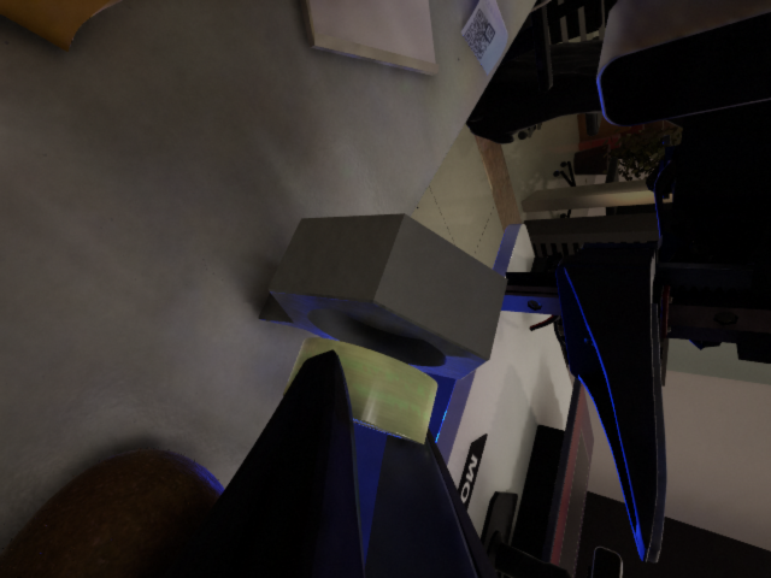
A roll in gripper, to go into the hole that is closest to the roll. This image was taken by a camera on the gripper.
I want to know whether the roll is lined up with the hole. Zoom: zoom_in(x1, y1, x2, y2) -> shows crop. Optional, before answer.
zoom_in(230, 230, 500, 500)
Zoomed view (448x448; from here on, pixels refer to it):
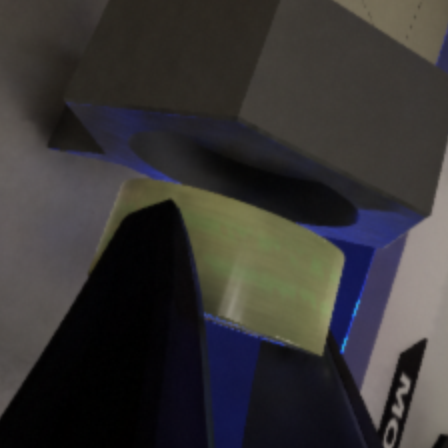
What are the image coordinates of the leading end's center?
x=232, y=223
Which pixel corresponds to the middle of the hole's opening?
x=241, y=183
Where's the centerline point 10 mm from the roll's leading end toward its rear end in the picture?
x=215, y=274
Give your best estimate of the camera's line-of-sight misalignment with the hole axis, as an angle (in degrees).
78
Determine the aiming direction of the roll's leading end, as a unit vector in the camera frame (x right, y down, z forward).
[0.30, -0.88, 0.36]
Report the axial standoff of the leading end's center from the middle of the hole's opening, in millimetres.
9
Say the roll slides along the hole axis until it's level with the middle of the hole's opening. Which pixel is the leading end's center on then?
x=247, y=178
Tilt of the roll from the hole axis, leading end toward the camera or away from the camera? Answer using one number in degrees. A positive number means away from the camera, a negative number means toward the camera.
0
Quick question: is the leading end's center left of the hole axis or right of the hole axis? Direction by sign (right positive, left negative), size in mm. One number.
1
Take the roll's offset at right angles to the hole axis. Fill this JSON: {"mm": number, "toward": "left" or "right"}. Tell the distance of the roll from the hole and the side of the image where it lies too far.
{"mm": 1, "toward": "right"}
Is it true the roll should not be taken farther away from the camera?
No
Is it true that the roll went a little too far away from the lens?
No
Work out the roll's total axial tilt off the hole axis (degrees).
1
